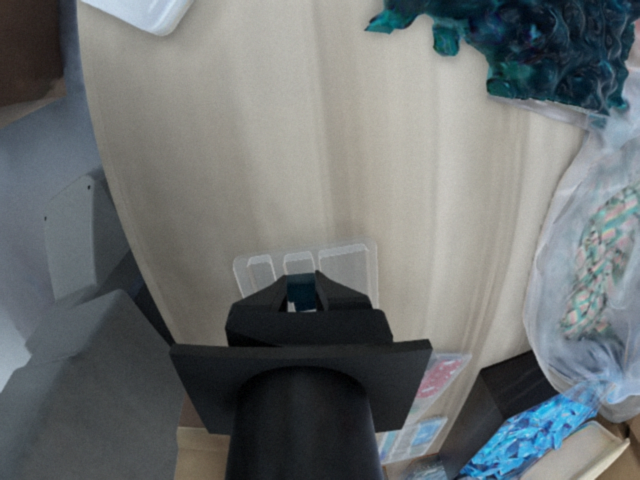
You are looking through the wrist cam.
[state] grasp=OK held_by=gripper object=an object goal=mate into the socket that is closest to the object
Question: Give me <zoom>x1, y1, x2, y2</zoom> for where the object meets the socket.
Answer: <zoom>250, 230, 350, 330</zoom>
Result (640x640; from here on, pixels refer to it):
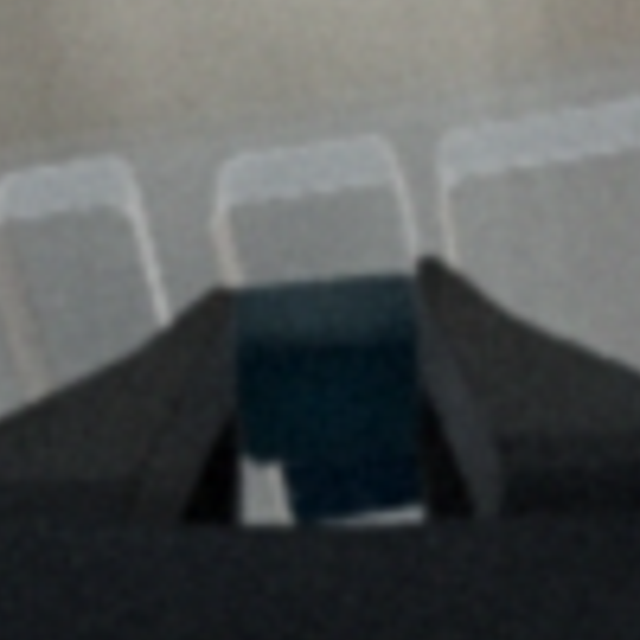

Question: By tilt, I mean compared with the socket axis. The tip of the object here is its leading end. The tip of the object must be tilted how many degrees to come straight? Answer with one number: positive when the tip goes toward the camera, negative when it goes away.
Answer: -9°

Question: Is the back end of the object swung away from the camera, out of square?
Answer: Yes

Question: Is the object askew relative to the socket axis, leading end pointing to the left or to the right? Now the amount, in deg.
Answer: 1° left
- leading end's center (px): x=325, y=338
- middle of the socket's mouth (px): x=322, y=280
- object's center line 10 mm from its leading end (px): x=332, y=403
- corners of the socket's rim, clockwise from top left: x=205, y=210, x=405, y=176, x=434, y=345, x=245, y=377
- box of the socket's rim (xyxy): [205, 176, 434, 377]
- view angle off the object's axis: 45°
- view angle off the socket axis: 34°
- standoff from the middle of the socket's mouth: 7.9 mm
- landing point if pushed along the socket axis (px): x=321, y=297
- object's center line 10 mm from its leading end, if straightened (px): x=330, y=393
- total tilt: 9°
